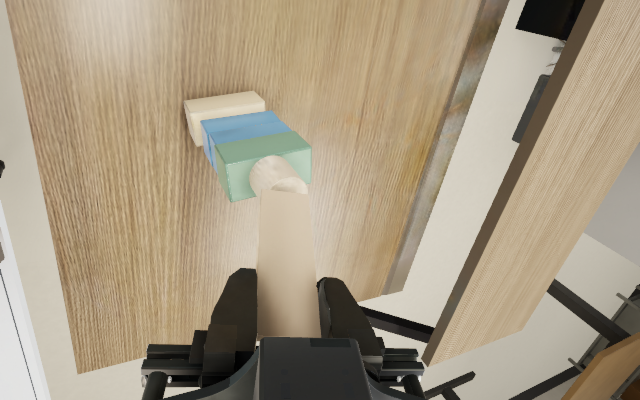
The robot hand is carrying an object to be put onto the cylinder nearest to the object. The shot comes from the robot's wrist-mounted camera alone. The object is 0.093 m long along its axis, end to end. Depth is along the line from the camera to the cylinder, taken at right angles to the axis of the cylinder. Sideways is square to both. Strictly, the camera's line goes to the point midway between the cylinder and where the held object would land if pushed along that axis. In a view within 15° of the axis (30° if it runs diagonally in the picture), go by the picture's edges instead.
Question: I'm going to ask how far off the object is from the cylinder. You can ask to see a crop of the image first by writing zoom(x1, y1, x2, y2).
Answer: zoom(190, 140, 430, 380)
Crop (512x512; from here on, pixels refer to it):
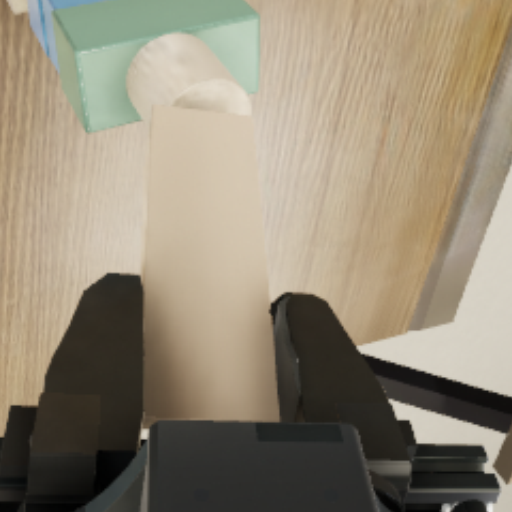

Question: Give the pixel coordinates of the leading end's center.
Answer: (197, 137)

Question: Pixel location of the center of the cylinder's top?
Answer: (208, 124)

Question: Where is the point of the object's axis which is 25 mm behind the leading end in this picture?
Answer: (200, 194)

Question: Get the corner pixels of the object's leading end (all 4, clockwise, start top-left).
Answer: (152, 103), (252, 114), (240, 168), (144, 159)

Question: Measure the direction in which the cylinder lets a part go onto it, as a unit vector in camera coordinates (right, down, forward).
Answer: [-0.45, -0.51, 0.73]

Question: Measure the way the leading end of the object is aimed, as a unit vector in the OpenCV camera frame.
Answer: [-0.10, -0.57, 0.81]

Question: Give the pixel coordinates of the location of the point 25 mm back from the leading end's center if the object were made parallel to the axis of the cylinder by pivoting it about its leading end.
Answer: (234, 188)

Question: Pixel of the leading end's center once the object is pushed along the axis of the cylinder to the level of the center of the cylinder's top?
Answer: (186, 121)

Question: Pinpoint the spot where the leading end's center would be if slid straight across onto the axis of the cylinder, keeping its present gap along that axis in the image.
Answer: (219, 139)

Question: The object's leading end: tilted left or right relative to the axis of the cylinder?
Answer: Right

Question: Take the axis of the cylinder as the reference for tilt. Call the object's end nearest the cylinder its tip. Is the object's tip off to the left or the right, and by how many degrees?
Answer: The right, 18°

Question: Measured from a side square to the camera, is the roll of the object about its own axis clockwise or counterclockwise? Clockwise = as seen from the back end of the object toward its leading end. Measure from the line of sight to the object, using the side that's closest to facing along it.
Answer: Clockwise

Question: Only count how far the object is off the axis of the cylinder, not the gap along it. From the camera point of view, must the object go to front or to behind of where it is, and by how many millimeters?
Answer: To behind, 5.6 mm

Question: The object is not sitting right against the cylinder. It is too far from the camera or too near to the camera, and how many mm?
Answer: Too near to the camera, by 5.6 mm.
